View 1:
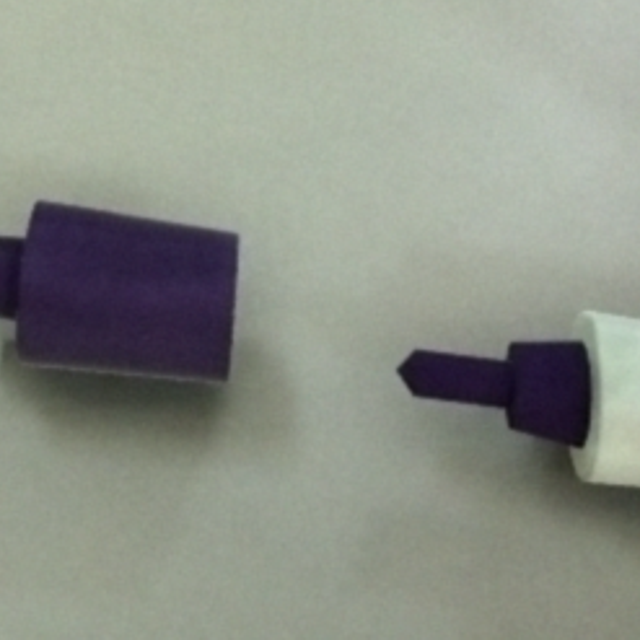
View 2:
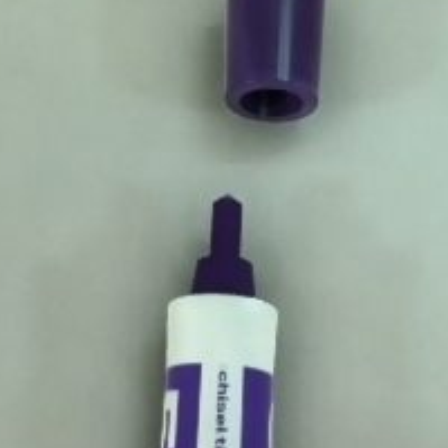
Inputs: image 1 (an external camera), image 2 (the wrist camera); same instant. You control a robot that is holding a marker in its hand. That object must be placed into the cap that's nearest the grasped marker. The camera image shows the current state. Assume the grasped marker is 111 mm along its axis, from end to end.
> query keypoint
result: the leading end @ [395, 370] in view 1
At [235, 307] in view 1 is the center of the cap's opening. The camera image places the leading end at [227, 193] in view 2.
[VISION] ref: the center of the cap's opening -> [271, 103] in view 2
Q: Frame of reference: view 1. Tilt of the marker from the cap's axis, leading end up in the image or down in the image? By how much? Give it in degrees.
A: 0°
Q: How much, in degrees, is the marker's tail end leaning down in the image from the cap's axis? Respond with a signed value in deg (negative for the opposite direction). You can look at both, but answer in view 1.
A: 0
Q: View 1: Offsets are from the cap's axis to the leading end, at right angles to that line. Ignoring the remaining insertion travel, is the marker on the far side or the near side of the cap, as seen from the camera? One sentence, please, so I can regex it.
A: It is on the near side.
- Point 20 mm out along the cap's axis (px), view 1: [417, 331]
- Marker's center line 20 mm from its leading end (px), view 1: [590, 395]
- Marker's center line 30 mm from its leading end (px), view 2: [219, 380]
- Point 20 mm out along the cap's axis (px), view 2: [266, 212]
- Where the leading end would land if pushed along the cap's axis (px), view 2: [233, 99]
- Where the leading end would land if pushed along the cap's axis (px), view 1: [232, 347]
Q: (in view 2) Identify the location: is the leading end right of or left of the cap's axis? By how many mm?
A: Left, 6.5 mm
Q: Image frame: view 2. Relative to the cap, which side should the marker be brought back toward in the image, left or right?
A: Right
